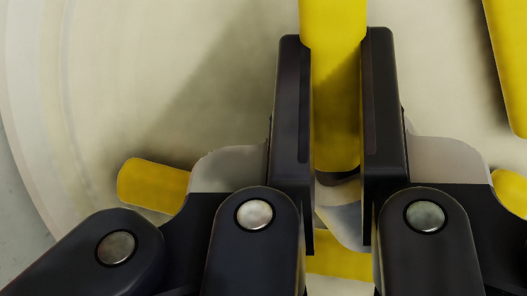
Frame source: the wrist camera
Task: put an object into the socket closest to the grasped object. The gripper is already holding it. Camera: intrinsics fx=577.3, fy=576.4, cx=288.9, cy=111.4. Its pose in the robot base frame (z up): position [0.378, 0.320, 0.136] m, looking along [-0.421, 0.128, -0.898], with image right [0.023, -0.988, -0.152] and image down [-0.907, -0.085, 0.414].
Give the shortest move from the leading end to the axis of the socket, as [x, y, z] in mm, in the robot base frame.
[2.6, -3.1, -2.7]

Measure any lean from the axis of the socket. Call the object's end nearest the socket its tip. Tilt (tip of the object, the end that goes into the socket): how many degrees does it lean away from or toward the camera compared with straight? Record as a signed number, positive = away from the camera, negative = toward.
11.1°

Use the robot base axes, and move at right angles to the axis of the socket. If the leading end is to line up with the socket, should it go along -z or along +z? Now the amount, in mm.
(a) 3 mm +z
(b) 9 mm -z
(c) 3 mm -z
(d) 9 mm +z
c

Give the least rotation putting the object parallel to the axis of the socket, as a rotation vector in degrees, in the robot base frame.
[-6, -2, 27]

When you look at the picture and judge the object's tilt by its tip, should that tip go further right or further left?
The tip should go further right.

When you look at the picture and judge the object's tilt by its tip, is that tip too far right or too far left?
The tip is too far left.

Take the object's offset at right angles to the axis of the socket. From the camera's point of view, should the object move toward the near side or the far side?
Toward the far side.

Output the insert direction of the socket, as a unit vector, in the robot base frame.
[-0.84, -0.50, -0.23]

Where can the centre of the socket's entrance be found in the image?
(354, 154)

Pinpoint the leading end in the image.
(335, 164)

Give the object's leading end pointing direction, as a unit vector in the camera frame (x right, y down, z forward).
[0.06, 0.80, 0.60]

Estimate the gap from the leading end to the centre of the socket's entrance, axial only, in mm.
2 mm

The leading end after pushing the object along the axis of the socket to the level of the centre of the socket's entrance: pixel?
(338, 169)

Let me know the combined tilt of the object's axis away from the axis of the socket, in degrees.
27.3°
